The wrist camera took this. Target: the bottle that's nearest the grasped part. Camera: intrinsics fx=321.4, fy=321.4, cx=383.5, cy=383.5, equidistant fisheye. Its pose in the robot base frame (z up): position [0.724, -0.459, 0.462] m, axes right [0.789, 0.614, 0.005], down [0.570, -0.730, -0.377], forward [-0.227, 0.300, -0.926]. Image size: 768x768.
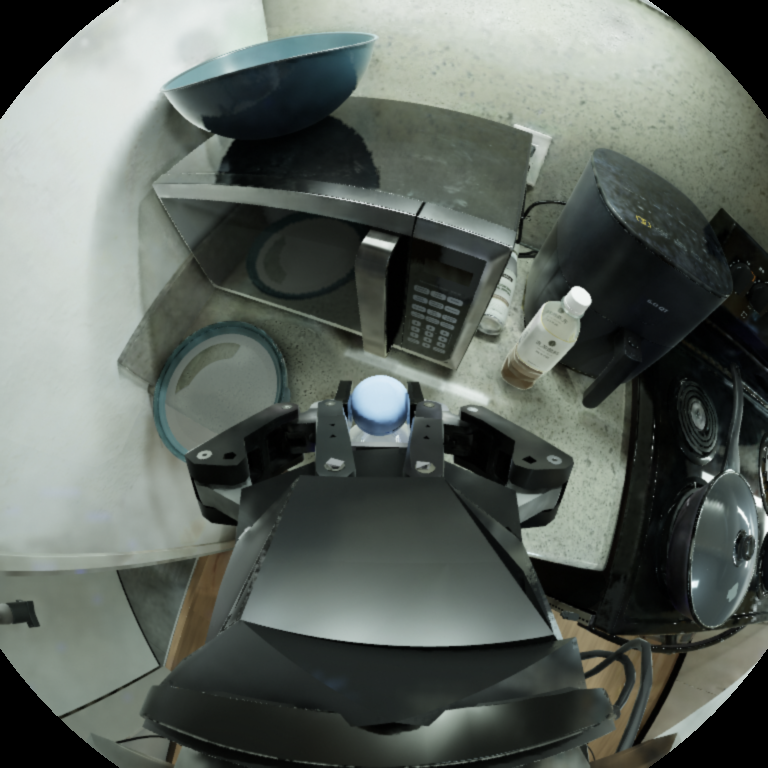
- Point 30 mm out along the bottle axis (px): (380, 433)

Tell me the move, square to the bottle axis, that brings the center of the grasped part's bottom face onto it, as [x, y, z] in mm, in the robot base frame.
[7.6, -9.7, 0.0]

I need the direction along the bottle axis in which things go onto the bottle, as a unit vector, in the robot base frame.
[0.00, 0.00, -1.00]
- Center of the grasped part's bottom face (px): (380, 410)
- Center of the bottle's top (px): (380, 443)

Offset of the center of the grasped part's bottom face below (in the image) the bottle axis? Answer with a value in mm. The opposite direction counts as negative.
-12.3

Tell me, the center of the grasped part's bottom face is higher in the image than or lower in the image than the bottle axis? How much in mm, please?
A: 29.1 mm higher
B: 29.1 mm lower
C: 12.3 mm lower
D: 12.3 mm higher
D

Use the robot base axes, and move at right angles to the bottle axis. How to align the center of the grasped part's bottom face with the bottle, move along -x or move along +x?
+x
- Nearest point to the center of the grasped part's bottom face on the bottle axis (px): (380, 431)

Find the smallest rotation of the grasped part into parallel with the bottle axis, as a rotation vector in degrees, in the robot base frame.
[7, 5, 0]

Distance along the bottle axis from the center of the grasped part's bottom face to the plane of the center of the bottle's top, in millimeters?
Can't tell exactly when looking along the axis: roughly 18 to 40 mm. A look from the side would settle it.
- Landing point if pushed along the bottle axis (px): (380, 425)

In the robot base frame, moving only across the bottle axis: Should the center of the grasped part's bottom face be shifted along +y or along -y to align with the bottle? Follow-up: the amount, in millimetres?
-y, 9.7 mm
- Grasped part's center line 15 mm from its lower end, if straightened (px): (379, 401)

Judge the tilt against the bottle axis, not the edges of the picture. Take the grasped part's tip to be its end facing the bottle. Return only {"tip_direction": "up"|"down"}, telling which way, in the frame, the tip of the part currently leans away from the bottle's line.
{"tip_direction": "down"}

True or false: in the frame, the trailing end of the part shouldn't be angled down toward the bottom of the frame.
False
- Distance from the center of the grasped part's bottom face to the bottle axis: 12.3 mm
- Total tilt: 9 degrees
